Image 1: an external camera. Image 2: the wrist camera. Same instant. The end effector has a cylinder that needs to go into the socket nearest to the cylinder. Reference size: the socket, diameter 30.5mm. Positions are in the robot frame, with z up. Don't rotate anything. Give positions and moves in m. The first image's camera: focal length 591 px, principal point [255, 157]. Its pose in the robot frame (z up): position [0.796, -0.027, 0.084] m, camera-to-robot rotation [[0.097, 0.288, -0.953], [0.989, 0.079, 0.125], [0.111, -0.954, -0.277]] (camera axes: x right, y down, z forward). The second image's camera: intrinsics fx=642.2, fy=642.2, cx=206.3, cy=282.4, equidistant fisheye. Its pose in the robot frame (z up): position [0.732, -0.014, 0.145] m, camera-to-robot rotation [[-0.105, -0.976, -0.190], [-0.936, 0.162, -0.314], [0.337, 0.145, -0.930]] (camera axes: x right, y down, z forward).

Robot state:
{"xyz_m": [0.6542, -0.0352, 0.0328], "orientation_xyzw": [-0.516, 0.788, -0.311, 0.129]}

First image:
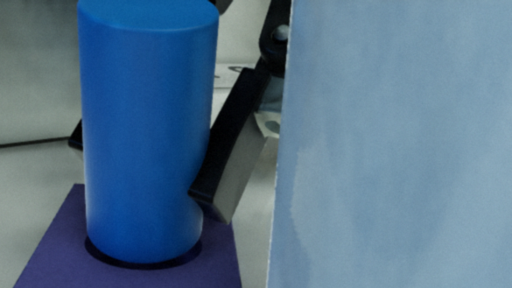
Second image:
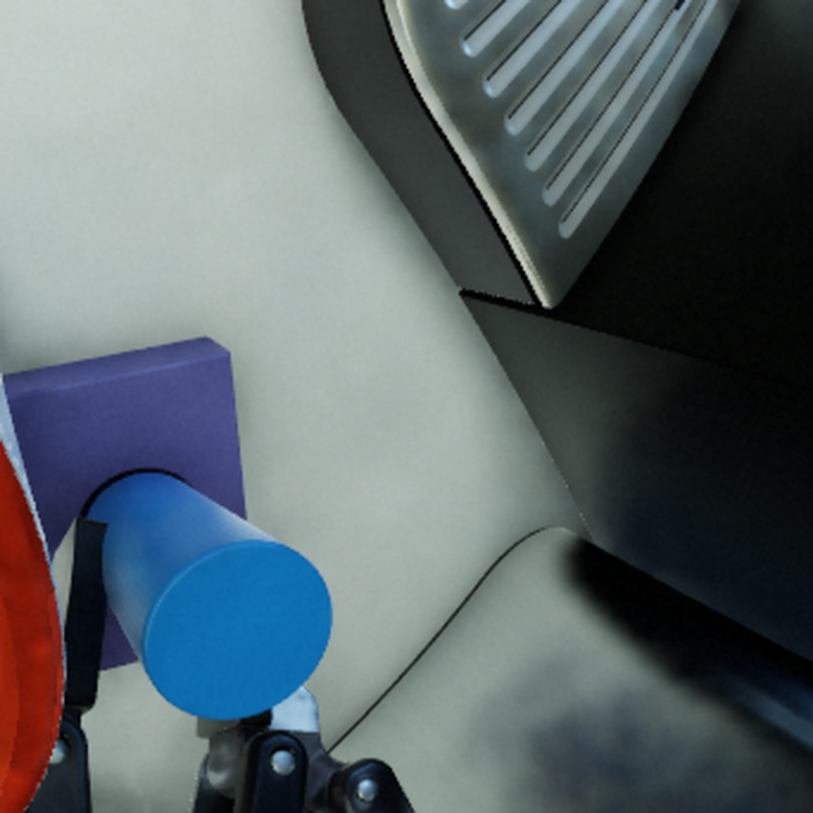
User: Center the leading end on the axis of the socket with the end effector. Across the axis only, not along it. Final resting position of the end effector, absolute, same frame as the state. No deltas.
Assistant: [0.6539, -0.0352, 0.0328]

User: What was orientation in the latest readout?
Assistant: [-0.516, 0.788, -0.311, 0.129]
